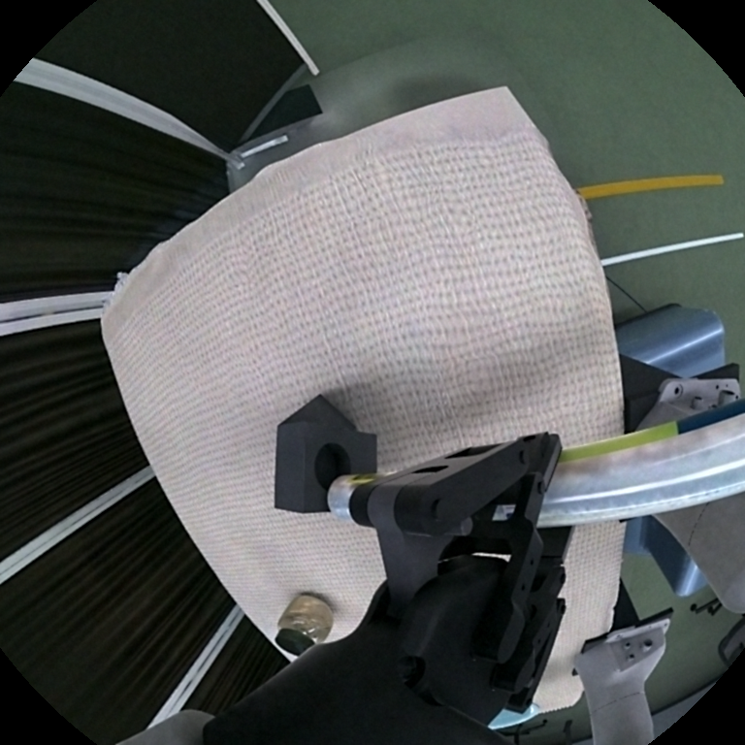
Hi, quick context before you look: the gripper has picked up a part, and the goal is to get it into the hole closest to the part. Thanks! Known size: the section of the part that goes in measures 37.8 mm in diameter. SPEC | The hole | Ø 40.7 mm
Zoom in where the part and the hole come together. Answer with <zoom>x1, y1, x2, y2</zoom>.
<zoom>230, 400, 410, 580</zoom>
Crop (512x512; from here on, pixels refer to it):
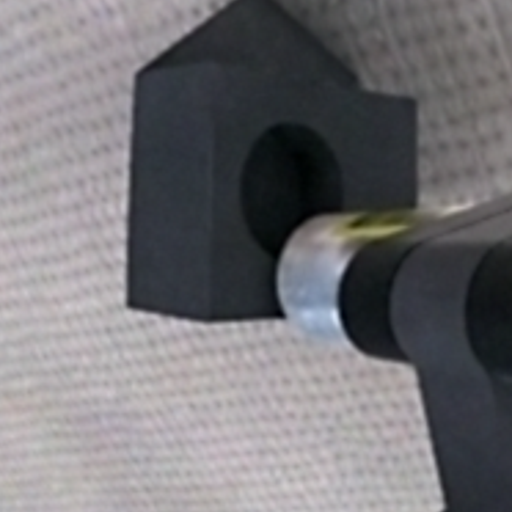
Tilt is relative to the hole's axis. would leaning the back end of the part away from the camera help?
yes
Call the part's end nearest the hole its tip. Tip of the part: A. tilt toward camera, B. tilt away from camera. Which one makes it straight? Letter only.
A
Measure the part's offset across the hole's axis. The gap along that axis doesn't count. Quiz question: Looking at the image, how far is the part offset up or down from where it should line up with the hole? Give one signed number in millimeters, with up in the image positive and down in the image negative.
-25.0 mm
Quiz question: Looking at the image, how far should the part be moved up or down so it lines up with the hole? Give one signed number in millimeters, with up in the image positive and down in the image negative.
+25.0 mm
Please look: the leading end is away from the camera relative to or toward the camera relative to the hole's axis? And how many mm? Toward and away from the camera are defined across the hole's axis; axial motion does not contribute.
Away, 10.1 mm
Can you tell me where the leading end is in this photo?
(329, 279)
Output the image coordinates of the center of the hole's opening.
(294, 192)
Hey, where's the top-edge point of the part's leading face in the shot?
(329, 214)
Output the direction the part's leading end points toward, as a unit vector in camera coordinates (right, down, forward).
[-0.67, 0.27, 0.69]
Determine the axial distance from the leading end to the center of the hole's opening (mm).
4.7 mm
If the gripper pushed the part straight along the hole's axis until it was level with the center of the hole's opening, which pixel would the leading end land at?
(317, 278)
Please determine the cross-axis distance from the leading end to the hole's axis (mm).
26.9 mm
